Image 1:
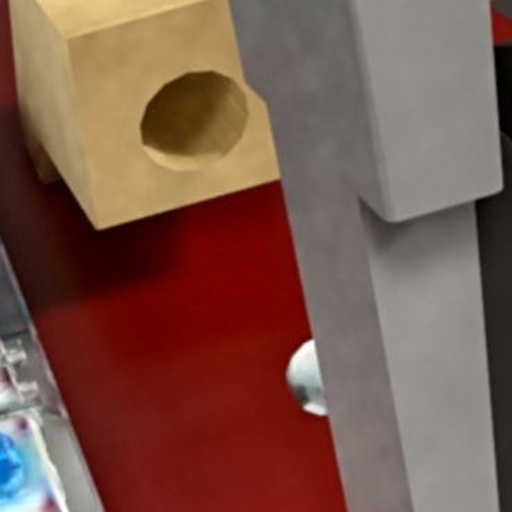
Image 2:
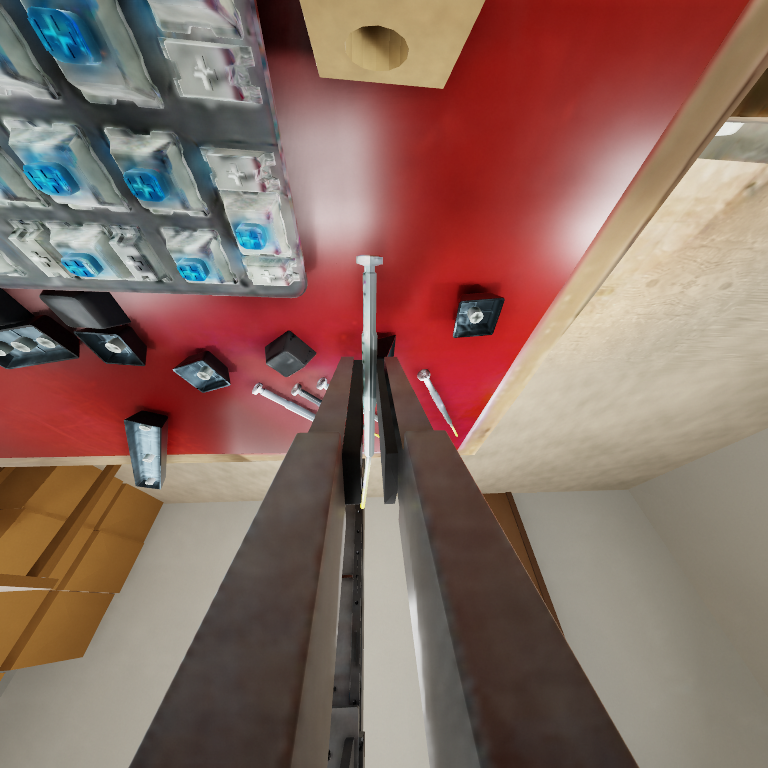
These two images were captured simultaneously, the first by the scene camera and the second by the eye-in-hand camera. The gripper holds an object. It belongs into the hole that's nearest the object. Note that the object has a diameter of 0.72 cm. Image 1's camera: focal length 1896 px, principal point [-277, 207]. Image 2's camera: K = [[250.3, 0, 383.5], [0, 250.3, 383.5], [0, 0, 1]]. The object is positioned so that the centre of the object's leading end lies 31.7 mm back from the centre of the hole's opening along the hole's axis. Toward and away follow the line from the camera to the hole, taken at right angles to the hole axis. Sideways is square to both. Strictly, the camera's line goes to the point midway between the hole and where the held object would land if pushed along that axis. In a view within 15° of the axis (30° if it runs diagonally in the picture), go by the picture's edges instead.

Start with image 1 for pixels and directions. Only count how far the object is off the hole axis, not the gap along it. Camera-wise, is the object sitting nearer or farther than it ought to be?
farther

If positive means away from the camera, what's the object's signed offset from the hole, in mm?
+7.7 mm

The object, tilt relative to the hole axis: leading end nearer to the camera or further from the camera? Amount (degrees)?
further, 3 deg
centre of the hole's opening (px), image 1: [194, 121]
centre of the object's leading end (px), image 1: [324, 367]
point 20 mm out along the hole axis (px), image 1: [271, 216]
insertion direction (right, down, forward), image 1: [-0.13, -0.47, 0.88]
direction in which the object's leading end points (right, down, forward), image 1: [-0.11, -0.43, 0.90]
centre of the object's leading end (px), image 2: [369, 255]
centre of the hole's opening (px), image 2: [376, 50]
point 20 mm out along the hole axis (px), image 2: [374, 193]
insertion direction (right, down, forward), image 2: [0.04, -0.88, -0.46]
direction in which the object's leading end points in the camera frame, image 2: [0.04, -0.90, -0.42]
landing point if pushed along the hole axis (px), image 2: [371, 81]
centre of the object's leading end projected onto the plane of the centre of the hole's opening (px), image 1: [198, 199]
